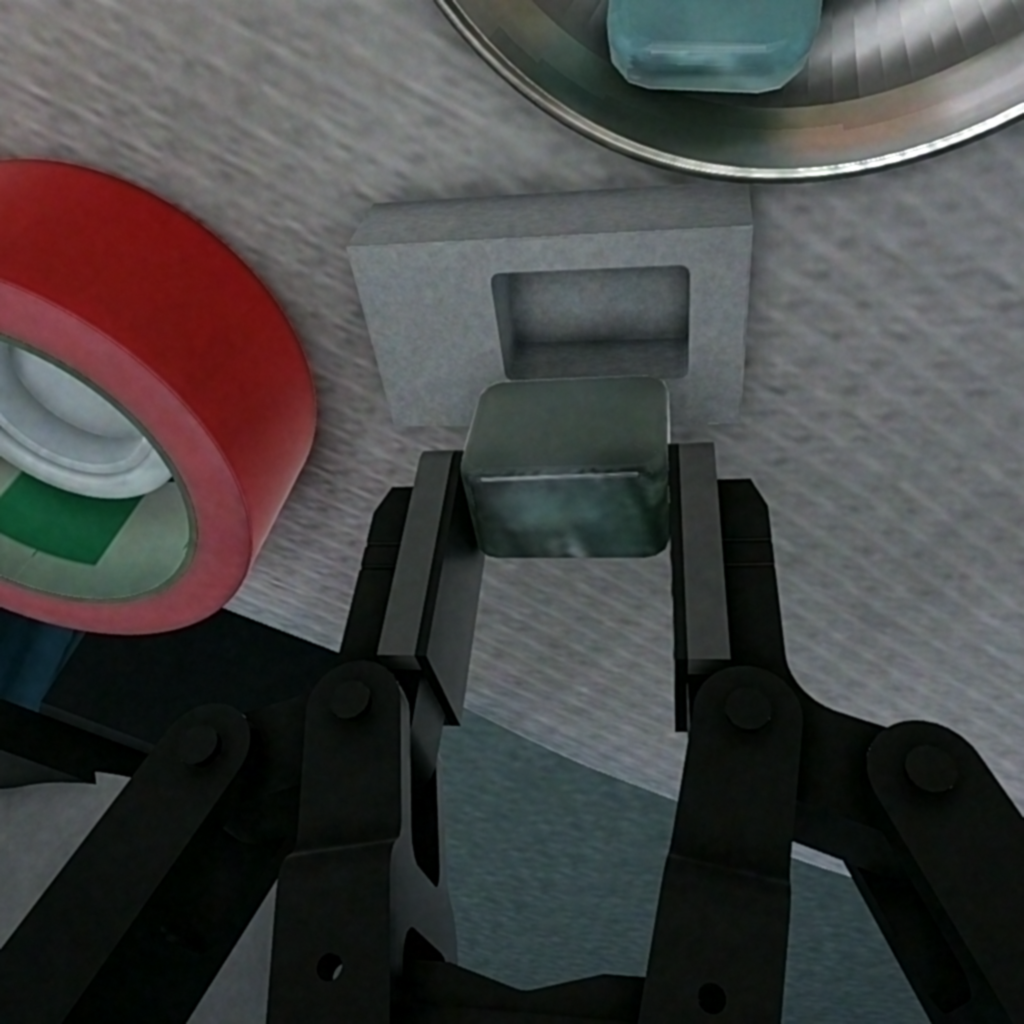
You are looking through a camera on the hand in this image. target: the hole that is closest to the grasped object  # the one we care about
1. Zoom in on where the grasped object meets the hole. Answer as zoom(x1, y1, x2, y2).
zoom(330, 180, 730, 580)
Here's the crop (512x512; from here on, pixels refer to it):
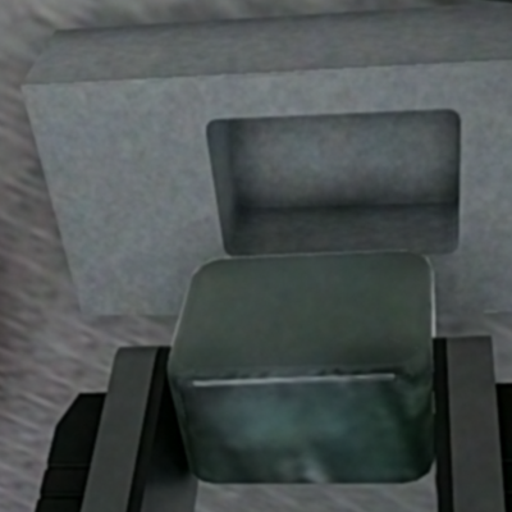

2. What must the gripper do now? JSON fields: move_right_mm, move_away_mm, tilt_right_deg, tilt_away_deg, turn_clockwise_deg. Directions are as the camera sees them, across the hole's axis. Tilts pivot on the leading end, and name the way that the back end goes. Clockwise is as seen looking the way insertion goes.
{"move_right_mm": -0.3, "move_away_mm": -2.2, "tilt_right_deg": -1, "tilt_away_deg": 0, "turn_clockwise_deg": 1}

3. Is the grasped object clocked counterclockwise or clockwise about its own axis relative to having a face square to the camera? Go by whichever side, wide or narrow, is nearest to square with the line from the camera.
counterclockwise

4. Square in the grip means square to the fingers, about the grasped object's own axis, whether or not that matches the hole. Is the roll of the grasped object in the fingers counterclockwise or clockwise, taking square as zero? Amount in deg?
counterclockwise, 1°

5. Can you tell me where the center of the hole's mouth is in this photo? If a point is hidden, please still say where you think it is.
[334, 188]

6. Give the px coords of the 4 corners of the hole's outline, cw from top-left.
[203, 119], [461, 108], [459, 254], [225, 258]

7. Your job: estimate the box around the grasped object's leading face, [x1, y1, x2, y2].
[201, 243, 428, 362]

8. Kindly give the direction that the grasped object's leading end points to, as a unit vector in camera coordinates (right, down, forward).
[0.14, -0.67, 0.73]

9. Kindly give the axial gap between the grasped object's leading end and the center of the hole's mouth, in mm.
26.6 mm

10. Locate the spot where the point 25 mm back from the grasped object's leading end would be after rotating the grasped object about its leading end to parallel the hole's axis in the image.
[297, 434]

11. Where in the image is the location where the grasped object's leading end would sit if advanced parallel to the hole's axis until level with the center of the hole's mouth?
[334, 201]

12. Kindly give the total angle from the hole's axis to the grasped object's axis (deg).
1°
